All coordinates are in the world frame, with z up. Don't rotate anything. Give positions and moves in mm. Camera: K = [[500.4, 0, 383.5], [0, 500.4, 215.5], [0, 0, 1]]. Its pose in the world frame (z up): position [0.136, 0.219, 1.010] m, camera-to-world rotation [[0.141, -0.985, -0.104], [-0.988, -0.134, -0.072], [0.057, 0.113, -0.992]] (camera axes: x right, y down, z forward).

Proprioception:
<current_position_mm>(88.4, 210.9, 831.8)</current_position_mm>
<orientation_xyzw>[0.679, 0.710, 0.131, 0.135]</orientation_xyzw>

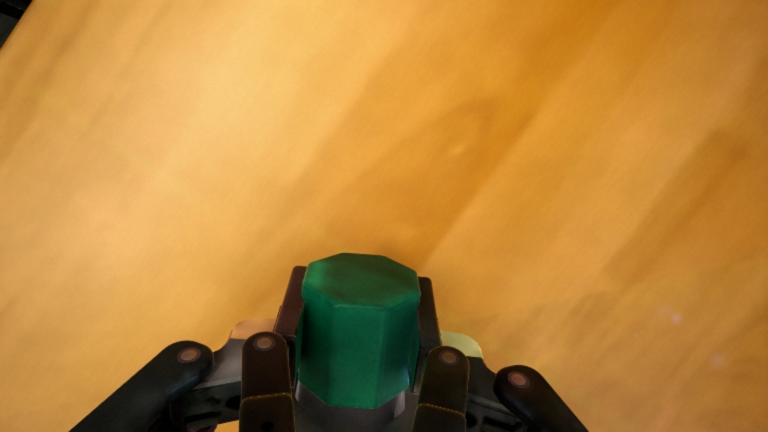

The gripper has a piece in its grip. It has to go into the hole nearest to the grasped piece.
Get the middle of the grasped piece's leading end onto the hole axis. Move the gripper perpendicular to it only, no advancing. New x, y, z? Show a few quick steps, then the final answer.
Now at (88.4, 210.9, 831.8)
Move by (-0.1, 0.0, 0.2)
x: 88.4 - 0.1 = 88.3
y: 210.9 + 0.0 = 210.9
z: 831.8 + 0.2 = 832.0
Final answer: (88.3, 210.9, 832.0)

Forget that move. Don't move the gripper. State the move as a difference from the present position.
(0.0, 0.0, 0.0)
